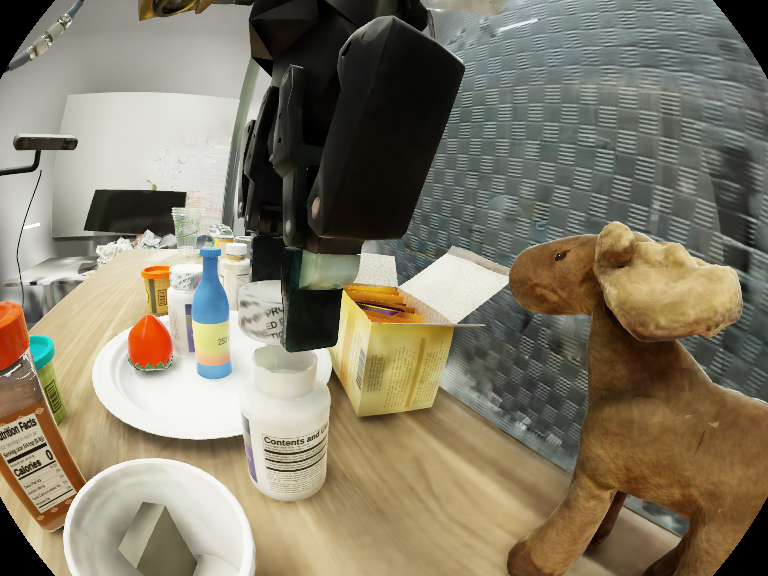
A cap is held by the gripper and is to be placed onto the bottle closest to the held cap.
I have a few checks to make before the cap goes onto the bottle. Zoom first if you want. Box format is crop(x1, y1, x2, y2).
crop(210, 260, 350, 400)
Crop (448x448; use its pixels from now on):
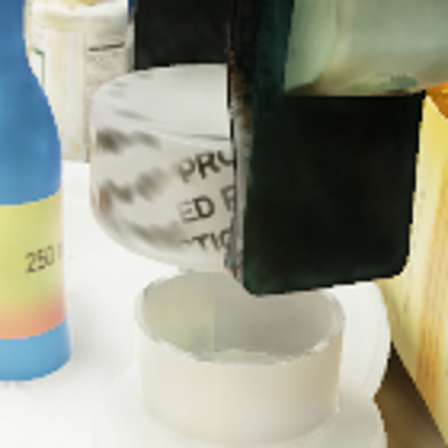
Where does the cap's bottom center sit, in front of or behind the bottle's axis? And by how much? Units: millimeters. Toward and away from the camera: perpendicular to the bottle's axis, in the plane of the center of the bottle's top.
1.1 mm in front
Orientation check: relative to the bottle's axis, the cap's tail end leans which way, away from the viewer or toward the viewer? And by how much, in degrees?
0.8 degrees away
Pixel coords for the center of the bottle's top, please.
(239, 309)
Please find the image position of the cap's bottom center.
(227, 216)
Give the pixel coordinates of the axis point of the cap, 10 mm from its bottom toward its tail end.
(231, 147)
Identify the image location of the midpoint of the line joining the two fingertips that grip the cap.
(241, 223)
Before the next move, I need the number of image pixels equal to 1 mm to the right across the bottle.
6.9
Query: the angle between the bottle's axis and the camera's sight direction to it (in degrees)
61.8
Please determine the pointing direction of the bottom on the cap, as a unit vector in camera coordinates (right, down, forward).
[-0.14, 0.97, 0.22]
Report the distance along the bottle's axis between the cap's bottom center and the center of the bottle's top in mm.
14.8 mm
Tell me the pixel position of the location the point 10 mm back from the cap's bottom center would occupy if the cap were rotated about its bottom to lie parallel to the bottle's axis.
(230, 147)
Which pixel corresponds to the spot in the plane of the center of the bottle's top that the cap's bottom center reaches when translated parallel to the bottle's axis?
(226, 312)
